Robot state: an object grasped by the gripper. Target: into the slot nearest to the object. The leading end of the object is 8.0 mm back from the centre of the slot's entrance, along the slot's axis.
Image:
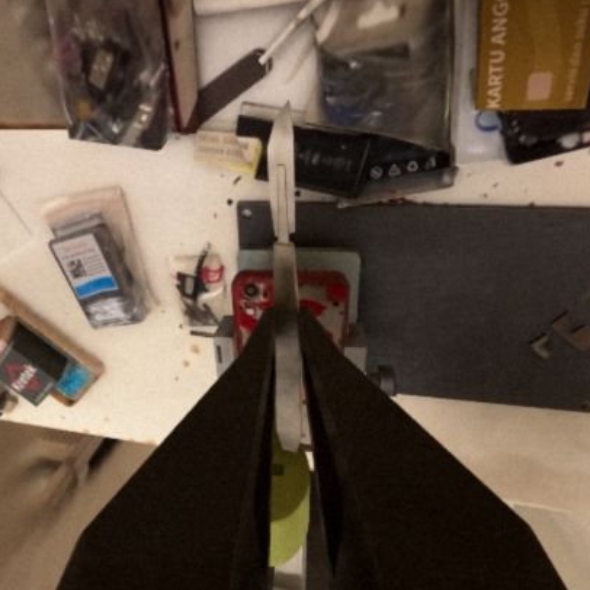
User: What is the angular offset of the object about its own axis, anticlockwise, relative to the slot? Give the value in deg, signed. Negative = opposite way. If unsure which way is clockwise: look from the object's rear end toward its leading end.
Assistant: -8.7

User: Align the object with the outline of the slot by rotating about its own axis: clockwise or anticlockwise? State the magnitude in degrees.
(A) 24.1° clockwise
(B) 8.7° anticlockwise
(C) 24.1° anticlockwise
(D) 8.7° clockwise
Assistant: B

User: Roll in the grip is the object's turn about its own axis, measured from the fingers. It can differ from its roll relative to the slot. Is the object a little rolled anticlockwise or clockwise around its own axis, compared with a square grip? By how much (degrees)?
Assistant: Clockwise, 14.4°

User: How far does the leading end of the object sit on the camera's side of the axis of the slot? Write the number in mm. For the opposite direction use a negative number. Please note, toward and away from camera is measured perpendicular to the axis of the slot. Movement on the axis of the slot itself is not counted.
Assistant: -3.2

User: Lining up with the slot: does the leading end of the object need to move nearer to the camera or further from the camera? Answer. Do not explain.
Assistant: Nearer

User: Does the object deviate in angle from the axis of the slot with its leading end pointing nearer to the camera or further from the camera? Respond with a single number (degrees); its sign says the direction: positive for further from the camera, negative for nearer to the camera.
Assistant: -1.1

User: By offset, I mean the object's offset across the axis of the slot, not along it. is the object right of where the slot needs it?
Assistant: yes

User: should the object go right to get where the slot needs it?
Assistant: no
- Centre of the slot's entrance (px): (269, 468)
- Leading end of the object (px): (290, 448)
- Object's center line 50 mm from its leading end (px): (287, 358)
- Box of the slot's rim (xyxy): [255, 461, 284, 476]
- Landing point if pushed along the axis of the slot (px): (290, 460)
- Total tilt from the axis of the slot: 1.6°
